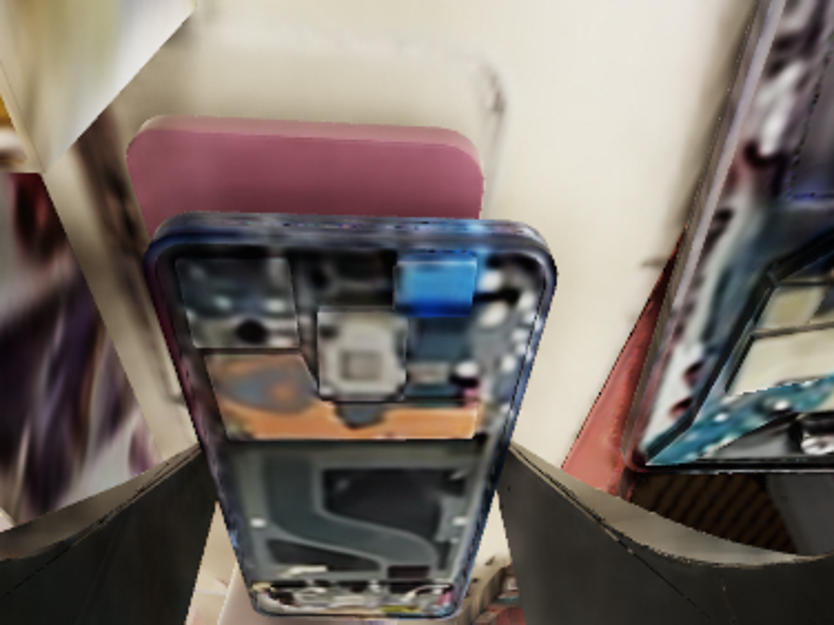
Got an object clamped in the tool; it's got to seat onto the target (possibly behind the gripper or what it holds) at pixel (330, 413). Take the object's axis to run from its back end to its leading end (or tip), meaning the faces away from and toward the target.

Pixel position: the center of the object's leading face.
(356, 475)
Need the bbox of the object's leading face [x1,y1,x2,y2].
[143, 208, 559, 601]
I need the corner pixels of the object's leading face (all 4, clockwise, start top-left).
(143, 208), (559, 213), (455, 598), (258, 601)
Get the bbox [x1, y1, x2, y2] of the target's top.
[130, 129, 480, 546]
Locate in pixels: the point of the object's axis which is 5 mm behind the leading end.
(356, 490)
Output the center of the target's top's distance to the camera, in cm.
16.3 cm
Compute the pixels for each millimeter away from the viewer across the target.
2.2
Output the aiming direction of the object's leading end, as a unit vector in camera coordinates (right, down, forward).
[-0.02, -0.70, 0.71]
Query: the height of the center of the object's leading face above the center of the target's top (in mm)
15
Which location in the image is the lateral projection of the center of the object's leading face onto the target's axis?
(324, 457)
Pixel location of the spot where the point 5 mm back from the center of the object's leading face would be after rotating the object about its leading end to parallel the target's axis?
(355, 491)
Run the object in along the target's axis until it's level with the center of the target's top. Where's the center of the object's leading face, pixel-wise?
(360, 431)
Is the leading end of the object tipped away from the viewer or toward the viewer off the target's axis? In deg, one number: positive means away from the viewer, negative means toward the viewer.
3
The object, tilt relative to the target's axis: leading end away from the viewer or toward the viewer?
Away
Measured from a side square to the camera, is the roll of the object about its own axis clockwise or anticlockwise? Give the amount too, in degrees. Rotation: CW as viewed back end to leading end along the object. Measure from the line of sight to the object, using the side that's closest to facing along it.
1 degree anticlockwise
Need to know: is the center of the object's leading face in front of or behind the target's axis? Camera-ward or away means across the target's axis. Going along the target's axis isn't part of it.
Behind
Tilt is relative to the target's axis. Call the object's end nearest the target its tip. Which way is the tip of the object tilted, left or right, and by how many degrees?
Left, 4 degrees
